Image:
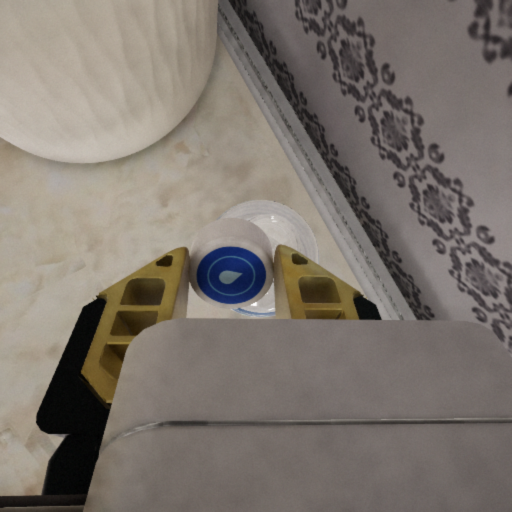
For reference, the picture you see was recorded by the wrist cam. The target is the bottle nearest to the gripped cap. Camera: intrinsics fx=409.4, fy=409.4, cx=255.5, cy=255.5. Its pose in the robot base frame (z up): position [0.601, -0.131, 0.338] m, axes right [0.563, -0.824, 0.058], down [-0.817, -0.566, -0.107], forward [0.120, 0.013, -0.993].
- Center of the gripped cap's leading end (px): [231, 254]
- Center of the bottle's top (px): [269, 245]
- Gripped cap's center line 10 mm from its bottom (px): [231, 268]
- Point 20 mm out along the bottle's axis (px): [274, 237]
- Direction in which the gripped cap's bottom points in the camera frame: [-0.05, -0.52, 0.86]

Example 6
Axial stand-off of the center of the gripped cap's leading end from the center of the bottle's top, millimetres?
Unclear from nearly end-on: about 0 to 14 mm. A side view would help.
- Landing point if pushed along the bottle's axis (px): [231, 257]
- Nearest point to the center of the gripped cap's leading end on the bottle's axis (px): [272, 241]

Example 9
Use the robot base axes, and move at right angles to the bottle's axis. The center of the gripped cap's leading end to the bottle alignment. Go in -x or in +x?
+x

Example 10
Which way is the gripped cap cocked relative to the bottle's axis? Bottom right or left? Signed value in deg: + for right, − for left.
0

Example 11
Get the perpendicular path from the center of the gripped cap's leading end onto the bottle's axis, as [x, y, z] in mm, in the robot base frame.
[13.0, -9.9, 0.0]

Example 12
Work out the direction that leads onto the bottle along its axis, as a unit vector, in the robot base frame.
[0.00, 0.00, -1.00]

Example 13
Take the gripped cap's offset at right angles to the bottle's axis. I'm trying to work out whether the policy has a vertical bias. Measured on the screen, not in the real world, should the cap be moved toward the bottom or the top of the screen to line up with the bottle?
Top

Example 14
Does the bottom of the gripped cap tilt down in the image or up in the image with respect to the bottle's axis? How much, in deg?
37° up

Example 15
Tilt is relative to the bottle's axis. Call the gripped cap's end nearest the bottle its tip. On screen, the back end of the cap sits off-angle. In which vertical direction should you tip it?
Up

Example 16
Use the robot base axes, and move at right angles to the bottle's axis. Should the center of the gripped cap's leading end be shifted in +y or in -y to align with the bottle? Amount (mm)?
10 mm -y
